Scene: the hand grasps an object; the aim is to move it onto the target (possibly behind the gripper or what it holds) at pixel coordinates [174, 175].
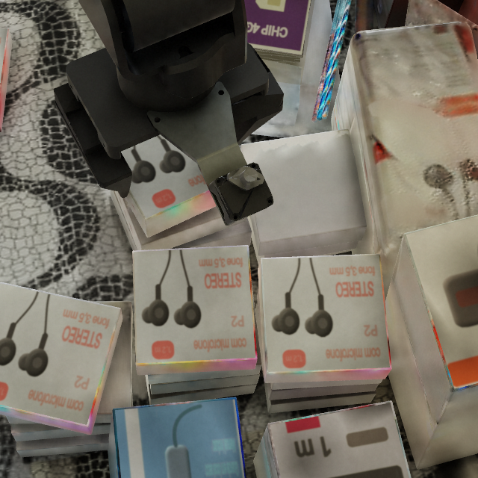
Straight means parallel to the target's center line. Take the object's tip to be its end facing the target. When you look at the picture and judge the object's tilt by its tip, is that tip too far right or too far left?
The tip is too far right.
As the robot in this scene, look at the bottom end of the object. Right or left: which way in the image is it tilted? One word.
right
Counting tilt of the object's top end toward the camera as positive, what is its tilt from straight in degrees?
-7°
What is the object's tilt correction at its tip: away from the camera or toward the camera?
The tip needs 7° away from the camera.
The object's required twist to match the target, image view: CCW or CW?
CW
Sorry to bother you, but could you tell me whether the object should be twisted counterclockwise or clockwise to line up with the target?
Clockwise
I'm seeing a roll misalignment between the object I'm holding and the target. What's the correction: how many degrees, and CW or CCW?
6° CW
